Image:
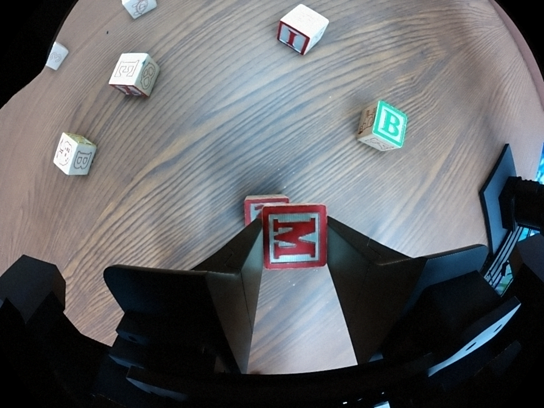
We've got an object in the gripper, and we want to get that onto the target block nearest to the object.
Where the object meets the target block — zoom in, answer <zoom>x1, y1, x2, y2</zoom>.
<zoom>210, 150, 350, 290</zoom>
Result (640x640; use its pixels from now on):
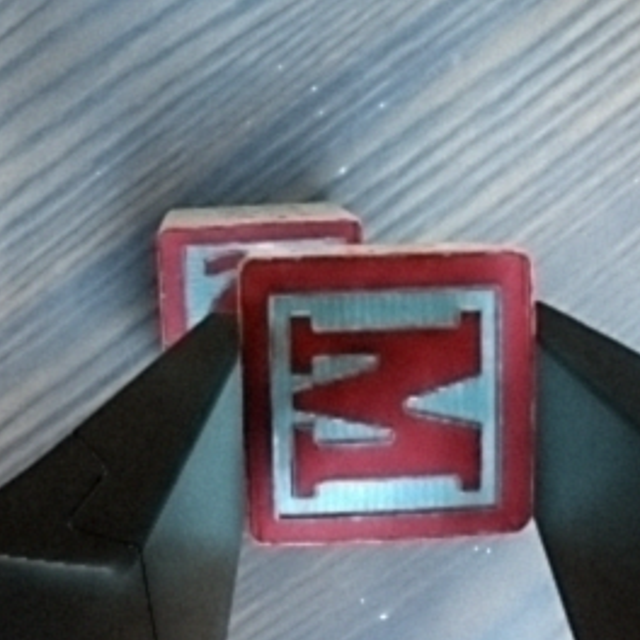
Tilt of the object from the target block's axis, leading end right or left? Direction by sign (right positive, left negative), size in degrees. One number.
+4
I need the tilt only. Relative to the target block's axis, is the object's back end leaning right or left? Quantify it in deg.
4° left
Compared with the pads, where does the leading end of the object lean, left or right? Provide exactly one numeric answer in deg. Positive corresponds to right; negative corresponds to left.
0
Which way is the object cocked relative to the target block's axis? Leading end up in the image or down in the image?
Down
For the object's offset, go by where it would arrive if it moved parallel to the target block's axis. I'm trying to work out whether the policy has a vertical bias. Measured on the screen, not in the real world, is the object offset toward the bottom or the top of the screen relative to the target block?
Bottom
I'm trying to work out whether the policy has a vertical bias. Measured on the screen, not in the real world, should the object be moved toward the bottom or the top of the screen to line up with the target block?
Top
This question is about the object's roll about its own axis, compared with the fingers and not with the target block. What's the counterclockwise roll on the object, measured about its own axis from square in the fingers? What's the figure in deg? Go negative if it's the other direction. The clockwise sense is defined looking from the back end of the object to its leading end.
0
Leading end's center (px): (366, 359)
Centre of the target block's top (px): (264, 324)
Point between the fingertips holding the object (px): (357, 350)
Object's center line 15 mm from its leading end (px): (377, 377)
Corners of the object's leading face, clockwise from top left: (248, 248), (476, 241), (478, 464), (255, 473)
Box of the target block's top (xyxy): [154, 215, 370, 428]
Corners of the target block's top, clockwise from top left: (154, 226), (364, 215), (370, 416), (168, 428)
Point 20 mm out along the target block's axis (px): (273, 355)
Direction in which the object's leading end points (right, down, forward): [0.00, -0.03, 1.00]
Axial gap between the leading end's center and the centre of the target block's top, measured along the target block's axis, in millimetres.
Unclear when looking along the axis: probably 6 to 21 mm. A side view would help.
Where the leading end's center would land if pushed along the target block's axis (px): (349, 334)
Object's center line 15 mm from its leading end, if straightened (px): (386, 389)
